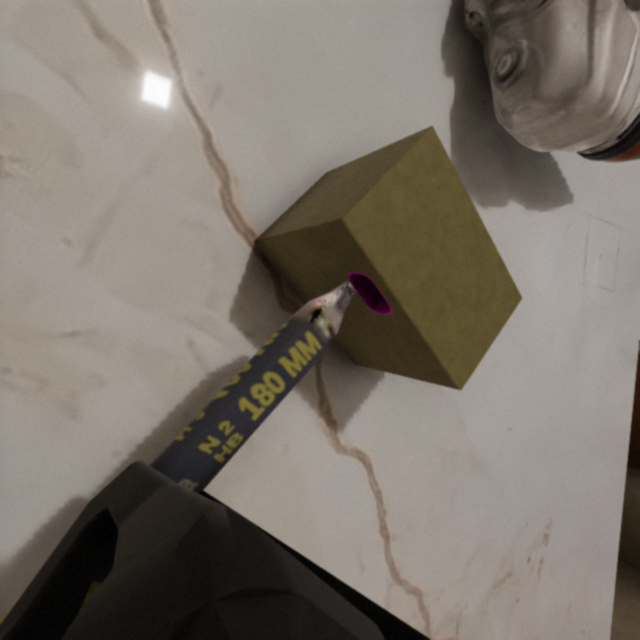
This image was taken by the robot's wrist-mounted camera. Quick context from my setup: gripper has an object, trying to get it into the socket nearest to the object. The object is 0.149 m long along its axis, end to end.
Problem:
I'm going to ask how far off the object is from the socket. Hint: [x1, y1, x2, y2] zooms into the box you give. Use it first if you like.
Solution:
[170, 150, 460, 440]
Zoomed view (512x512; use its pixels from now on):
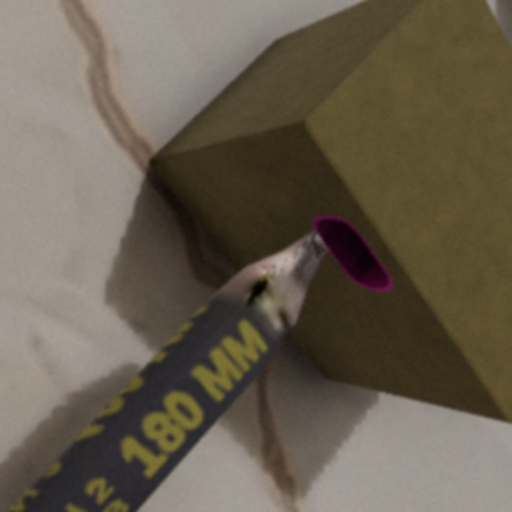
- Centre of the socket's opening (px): x=352, y=254
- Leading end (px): x=320, y=240
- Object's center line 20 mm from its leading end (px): x=237, y=330
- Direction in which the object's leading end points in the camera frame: [0.64, -0.70, 0.32]
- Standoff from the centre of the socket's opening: 7 mm
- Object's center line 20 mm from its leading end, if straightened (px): x=240, y=332
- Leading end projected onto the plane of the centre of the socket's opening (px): x=345, y=212

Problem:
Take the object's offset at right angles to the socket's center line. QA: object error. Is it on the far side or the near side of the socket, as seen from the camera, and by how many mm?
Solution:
Near side, 9 mm

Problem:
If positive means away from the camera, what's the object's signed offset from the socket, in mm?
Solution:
-9 mm

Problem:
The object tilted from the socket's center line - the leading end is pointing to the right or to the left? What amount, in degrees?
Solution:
1° right

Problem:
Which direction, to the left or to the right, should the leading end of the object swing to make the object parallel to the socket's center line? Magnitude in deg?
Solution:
1° left

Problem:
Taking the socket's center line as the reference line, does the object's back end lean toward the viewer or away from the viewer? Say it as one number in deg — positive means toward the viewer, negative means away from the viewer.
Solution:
-1

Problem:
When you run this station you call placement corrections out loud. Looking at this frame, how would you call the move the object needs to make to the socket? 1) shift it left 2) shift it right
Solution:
2
